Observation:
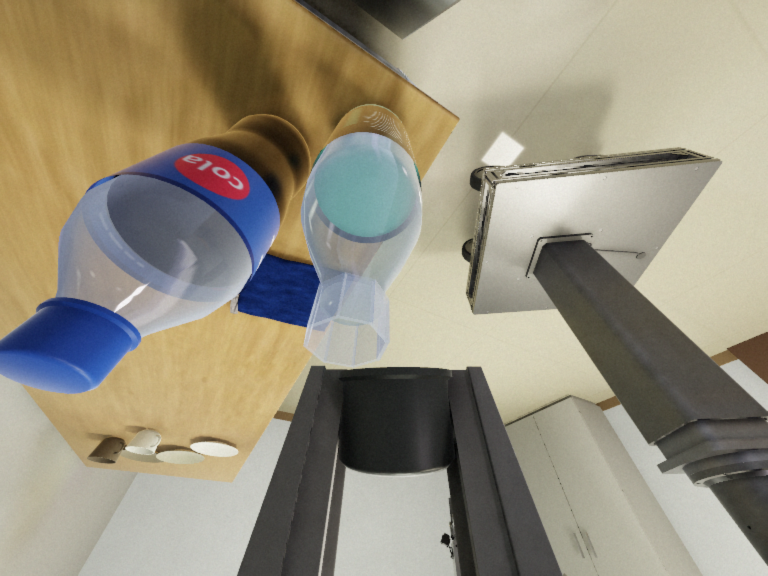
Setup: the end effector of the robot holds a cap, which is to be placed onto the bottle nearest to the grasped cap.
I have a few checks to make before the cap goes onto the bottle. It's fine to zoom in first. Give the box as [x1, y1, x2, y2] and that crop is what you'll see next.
[200, 220, 510, 530]
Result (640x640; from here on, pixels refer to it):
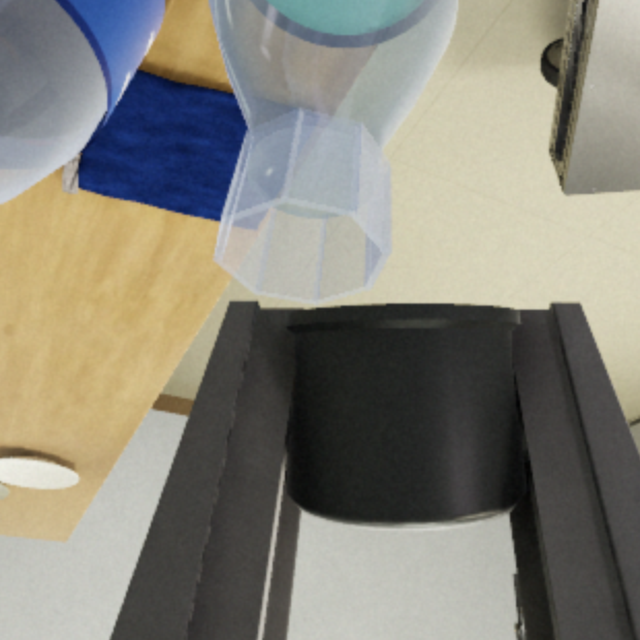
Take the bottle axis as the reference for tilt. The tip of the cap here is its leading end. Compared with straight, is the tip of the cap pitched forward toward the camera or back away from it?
The tip is pitched forward toward the camera.
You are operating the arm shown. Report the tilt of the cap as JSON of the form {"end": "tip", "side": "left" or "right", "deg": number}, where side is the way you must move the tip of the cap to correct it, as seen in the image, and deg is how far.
{"end": "tip", "side": "right", "deg": 2.2}
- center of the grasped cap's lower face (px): [401, 315]
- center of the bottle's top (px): [300, 257]
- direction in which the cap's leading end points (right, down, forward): [-0.01, -0.92, 0.38]
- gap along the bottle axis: 9.5 mm
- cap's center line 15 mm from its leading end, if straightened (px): [404, 409]
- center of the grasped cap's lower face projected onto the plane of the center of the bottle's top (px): [400, 266]
